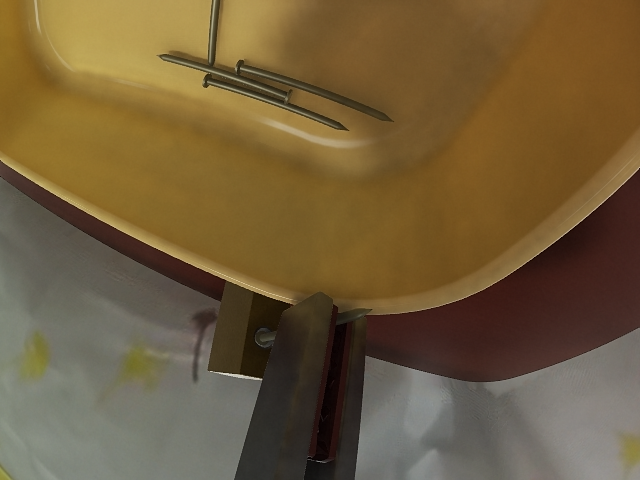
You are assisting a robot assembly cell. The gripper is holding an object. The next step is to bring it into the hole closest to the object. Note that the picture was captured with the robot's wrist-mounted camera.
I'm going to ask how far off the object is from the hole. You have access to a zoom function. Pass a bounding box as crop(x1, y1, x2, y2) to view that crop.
crop(210, 290, 310, 390)
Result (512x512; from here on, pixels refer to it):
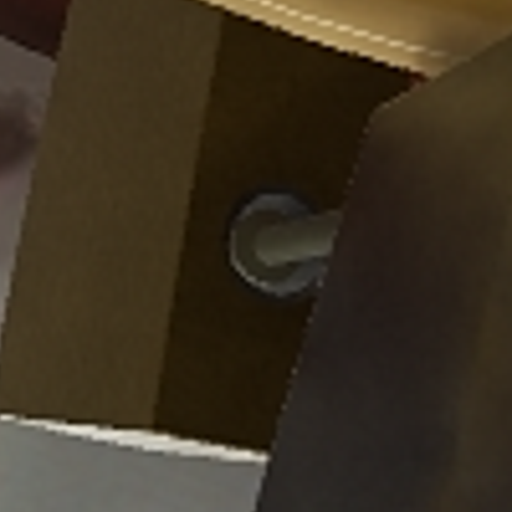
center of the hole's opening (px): [278, 244]
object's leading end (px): [263, 247]
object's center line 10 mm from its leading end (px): [323, 234]
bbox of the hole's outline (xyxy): [231, 193, 323, 295]
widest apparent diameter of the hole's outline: 101 px
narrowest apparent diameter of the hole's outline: 89 px
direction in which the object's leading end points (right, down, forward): [-0.60, 0.38, 0.71]
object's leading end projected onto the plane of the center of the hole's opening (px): [182, 261]
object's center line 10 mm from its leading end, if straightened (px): [323, 236]
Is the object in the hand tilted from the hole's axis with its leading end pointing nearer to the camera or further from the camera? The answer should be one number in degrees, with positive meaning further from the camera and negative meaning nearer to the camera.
+0.1
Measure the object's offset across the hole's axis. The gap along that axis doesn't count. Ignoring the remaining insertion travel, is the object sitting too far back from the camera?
No.
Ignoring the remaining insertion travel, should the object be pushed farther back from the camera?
Yes.
